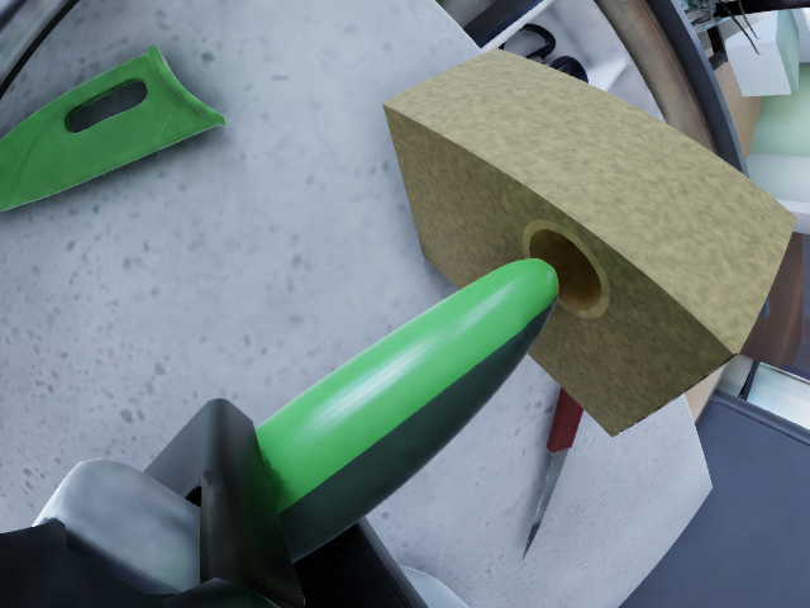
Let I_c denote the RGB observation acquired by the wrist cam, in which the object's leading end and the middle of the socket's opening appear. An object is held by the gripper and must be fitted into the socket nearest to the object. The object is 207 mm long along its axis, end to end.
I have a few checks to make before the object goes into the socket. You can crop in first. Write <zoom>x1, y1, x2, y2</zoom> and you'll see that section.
<zoom>260, 100, 690, 530</zoom>
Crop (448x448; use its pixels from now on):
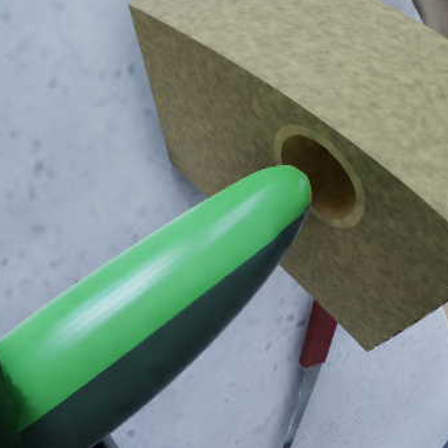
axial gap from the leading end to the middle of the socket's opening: 2 mm
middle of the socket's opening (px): (316, 178)
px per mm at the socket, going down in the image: 6.3
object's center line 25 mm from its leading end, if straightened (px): (180, 280)
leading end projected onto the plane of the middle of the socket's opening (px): (309, 169)
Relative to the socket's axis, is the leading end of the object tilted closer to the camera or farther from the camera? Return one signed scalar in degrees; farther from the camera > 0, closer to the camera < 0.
-1
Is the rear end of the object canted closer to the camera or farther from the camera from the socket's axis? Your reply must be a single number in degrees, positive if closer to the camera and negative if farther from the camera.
-1
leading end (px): (302, 175)
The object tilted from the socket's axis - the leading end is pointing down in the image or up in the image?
up
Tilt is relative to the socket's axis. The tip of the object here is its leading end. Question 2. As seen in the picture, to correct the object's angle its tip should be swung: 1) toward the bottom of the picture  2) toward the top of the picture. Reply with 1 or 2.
1
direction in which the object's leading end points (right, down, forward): [0.76, -0.63, 0.15]
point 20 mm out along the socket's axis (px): (225, 260)
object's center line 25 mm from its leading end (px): (183, 284)
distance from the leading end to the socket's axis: 2 mm
